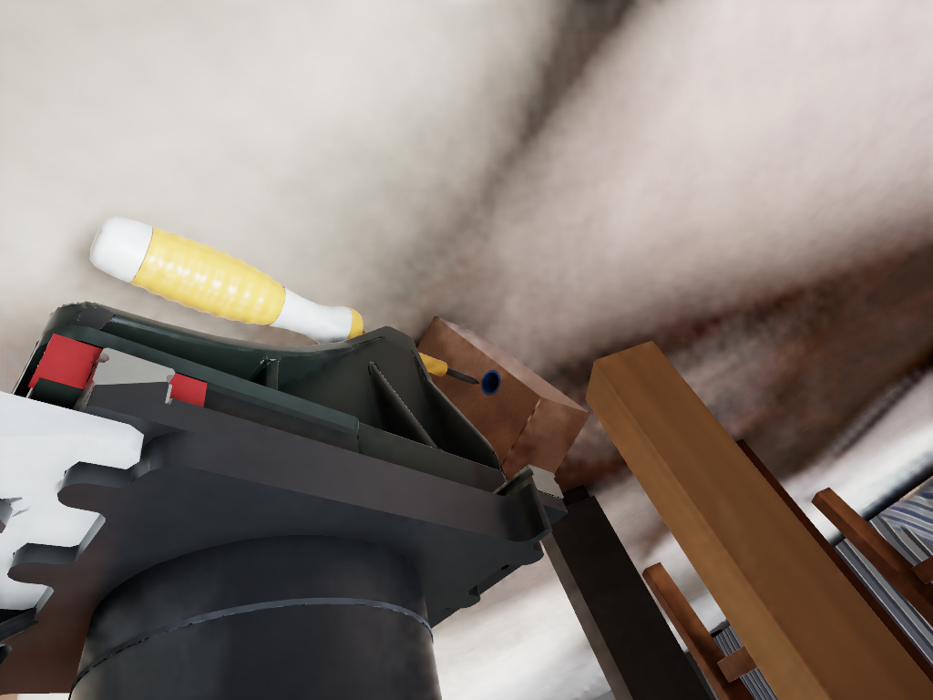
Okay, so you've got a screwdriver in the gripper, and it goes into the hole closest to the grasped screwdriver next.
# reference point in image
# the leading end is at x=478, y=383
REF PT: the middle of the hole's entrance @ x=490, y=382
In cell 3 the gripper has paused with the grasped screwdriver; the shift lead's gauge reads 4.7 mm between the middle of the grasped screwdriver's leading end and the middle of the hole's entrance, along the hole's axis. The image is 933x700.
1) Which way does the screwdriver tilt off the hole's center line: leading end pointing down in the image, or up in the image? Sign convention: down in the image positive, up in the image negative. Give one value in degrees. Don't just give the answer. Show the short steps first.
Leading end at x=478, y=383
50 mm back along its center line: x=383, y=346
If it were straight, that would be at x=385, y=353
The difference has a component of 5.4 px up in the image
At about 2.8 px/mm, that's 5.4 / 2.8 = 1.9 mm
Its back end leans asin(1.9 / 50) = 2° that way, so its leading end points down in the image
Answer: 2
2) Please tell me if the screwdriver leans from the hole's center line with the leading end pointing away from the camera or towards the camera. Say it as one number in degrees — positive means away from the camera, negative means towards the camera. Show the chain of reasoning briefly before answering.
Leading end at x=478, y=383
50 mm back along its center line: x=383, y=346
If it were straight, that would be at x=385, y=353
The difference has a component of 3.6 px away from the camera
At about 1.62 px/mm, that's 3.6 / 1.62 = 2.2 mm
Its back end leans asin(2.2 / 50) = 3° that way, so its leading end points towards the camera
Answer: -3
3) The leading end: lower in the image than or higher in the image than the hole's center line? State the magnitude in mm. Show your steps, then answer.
Leading end at x=478, y=383, hole at x=490, y=382
Gap along the axis ≈ 4.7 mm
Pushed straight in, it lands at x=486, y=385
Its miss has a component of 4.2 px down in the image
Scale that way ≈ 2.36 px/mm
Offset = 4.2 / 2.36 = 1.8 mm
Answer: 1.8 mm lower
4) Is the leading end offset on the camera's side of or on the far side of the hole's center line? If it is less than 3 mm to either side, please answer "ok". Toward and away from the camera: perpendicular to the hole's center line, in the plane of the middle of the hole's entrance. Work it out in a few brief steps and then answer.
Leading end at x=478, y=383, hole at x=490, y=382
Gap along the axis ≈ 4.7 mm
Pushed straight in, it lands at x=486, y=385
Its miss has a component of 3.5 px away from the camera
Scale that way ≈ 1.72 px/mm
Offset = 3.5 / 1.72 = 2.0 mm
Answer: ok
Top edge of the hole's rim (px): x=493, y=372
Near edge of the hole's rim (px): x=498, y=385
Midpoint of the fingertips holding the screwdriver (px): x=371, y=334
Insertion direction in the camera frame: [0.68, 0.26, 0.68]
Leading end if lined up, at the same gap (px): x=483, y=380
